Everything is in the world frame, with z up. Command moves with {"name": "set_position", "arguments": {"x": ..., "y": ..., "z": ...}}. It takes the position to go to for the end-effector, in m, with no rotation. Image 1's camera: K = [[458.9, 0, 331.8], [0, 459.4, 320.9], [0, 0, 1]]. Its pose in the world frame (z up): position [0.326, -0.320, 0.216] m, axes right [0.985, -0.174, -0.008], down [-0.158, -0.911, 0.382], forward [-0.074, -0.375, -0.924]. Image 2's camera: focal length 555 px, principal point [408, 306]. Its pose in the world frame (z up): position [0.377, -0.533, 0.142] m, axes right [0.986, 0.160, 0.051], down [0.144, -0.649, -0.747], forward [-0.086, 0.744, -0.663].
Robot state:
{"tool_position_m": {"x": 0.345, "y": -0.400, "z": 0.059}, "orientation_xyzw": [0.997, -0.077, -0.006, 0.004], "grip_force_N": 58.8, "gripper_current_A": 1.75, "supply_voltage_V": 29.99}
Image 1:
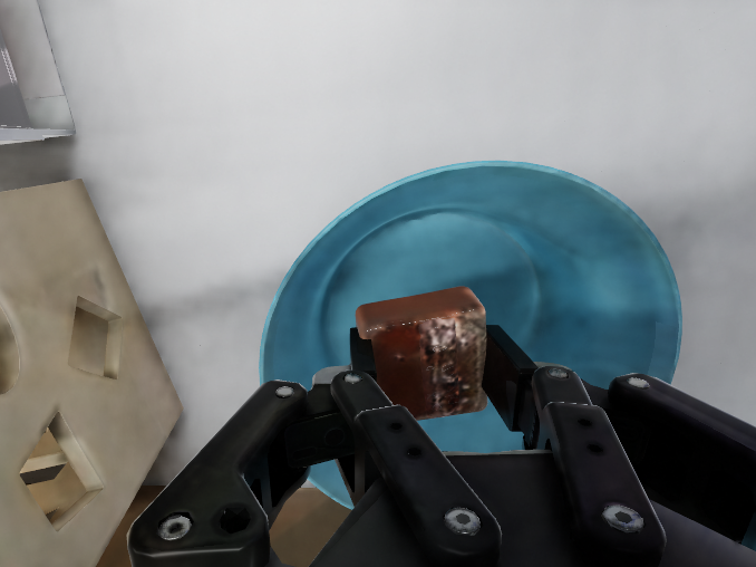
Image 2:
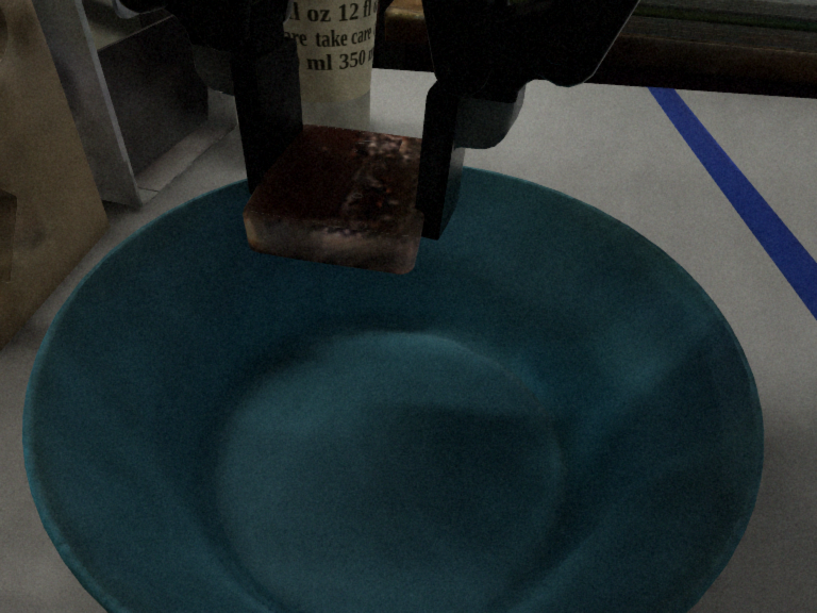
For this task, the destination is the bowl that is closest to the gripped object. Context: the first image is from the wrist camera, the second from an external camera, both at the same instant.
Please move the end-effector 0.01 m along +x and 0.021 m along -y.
{"name": "set_position", "arguments": {"x": 0.355, "y": -0.421, "z": 0.059}}
